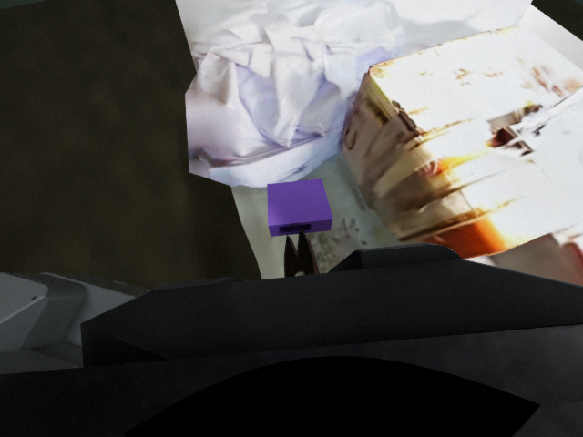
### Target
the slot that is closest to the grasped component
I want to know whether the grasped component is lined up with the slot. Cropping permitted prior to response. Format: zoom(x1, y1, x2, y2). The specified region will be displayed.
zoom(250, 180, 350, 280)
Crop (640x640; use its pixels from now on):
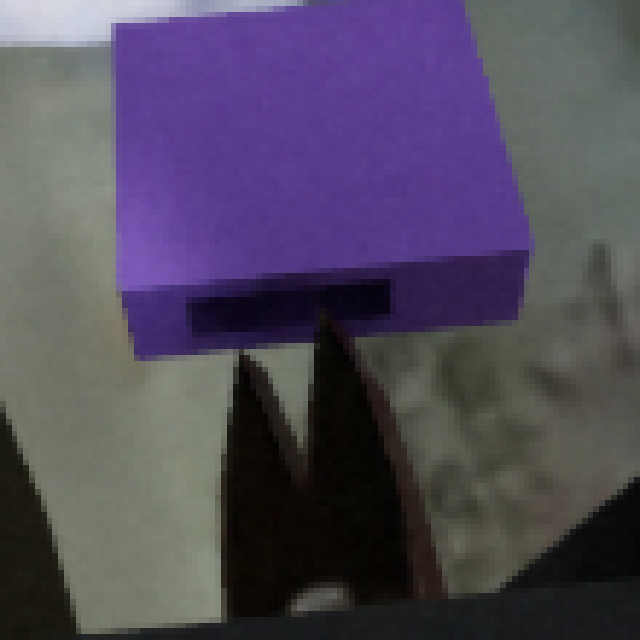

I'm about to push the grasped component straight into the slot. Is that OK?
No. Twist the grasped component 30.5° clockwise, as seen from its rear end. Then guide it straight in.

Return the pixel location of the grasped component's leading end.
(292, 337)

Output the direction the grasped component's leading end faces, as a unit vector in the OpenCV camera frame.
[-0.10, -0.78, 0.62]

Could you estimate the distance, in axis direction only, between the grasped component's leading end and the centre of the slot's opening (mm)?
3.7

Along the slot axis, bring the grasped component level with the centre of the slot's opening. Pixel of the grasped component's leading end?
(289, 310)
